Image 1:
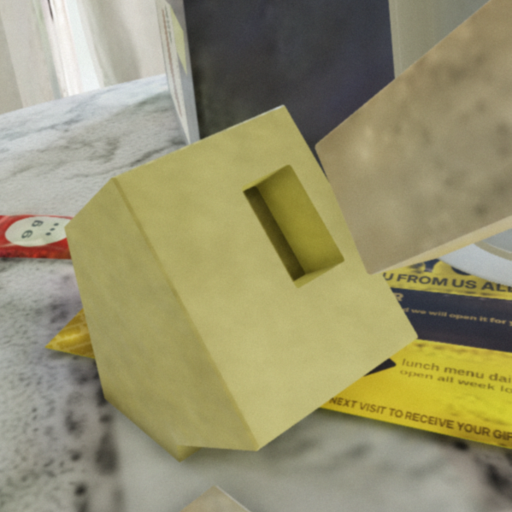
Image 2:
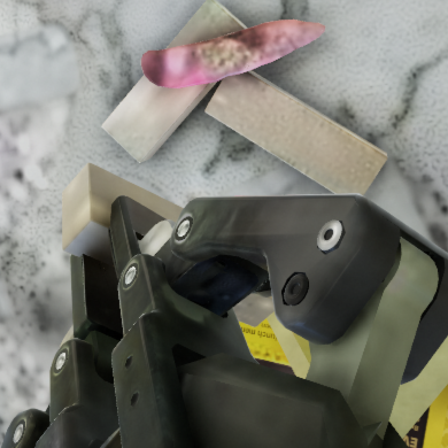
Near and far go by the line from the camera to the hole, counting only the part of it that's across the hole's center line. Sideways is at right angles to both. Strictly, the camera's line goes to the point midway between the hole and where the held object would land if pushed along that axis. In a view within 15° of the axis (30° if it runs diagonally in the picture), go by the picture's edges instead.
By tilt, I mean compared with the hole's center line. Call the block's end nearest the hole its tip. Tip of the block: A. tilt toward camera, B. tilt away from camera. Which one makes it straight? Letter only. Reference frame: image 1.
A

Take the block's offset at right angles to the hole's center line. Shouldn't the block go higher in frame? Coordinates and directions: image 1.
Yes

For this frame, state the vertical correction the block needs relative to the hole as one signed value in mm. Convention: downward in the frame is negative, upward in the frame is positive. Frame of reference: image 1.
+2.4 mm

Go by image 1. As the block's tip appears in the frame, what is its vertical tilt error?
Tip tilted down

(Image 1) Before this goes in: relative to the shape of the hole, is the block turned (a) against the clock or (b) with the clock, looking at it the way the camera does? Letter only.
b

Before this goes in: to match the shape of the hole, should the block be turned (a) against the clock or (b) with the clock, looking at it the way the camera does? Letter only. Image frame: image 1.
a

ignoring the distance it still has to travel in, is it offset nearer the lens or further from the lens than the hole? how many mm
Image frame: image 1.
nearer the lens, 8.0 mm

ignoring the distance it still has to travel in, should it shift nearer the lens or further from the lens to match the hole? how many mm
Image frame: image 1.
further from the lens, 8.0 mm
